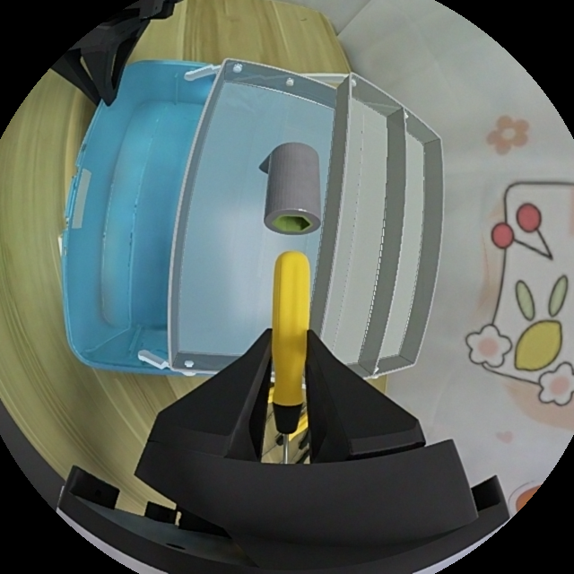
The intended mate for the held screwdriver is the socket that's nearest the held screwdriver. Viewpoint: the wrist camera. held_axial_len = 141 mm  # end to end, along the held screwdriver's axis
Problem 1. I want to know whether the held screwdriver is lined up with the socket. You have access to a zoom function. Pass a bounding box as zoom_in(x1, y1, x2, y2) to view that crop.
zoom_in(180, 190, 400, 410)
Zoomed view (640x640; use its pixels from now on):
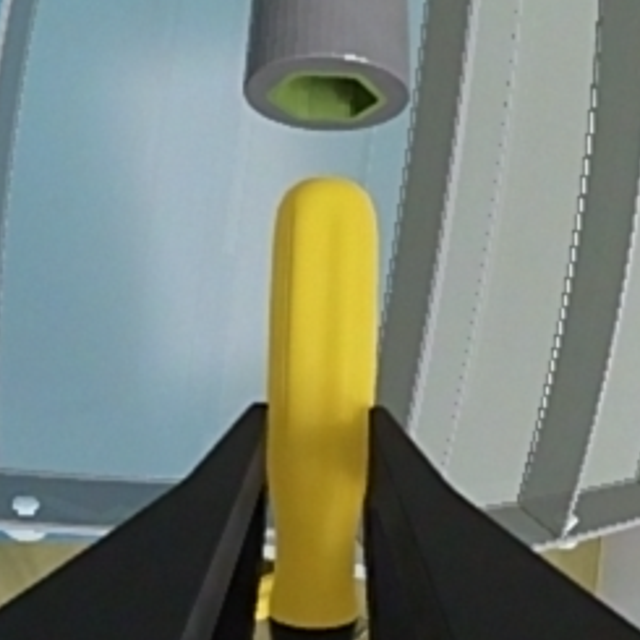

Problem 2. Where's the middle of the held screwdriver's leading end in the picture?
x=326, y=182

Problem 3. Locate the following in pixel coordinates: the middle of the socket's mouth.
x=326, y=98

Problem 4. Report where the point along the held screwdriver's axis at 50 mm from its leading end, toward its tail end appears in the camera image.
x=318, y=465

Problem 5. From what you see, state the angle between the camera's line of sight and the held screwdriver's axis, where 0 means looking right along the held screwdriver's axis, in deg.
73 degrees

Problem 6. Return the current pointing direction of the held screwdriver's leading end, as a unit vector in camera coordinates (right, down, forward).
[0.03, -0.99, 0.15]

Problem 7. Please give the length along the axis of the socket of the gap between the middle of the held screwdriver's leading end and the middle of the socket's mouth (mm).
18 mm

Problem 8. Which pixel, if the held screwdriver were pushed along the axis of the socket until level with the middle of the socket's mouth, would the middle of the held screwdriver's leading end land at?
x=329, y=94

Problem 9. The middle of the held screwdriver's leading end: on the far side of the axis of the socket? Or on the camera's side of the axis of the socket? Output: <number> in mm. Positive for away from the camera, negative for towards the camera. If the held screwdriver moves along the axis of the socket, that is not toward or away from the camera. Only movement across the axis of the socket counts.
-2

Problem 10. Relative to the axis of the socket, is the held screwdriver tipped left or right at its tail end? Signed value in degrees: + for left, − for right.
0

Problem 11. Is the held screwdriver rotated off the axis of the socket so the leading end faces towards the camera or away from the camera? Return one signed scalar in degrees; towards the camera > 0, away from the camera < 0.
2

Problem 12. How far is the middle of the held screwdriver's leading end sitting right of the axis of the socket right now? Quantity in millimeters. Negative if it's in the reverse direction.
0

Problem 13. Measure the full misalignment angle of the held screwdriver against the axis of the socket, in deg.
2 degrees
